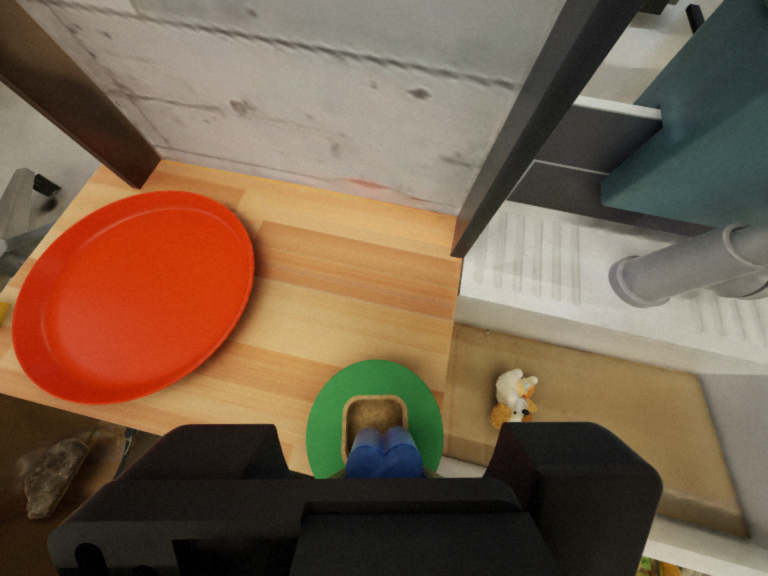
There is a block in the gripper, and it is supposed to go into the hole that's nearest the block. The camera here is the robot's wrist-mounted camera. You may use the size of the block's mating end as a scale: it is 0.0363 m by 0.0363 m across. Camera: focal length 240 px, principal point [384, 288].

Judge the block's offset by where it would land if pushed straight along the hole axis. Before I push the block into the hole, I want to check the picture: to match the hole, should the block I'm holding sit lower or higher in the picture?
higher
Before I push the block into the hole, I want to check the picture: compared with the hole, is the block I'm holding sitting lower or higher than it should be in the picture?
lower
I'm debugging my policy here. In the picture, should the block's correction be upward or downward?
Upward
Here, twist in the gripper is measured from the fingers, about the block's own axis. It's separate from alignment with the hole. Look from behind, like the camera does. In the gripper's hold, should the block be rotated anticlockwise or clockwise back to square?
It should be rotated clockwise by 2 degrees.
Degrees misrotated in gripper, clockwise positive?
-2°
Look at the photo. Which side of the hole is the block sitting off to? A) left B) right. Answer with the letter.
B
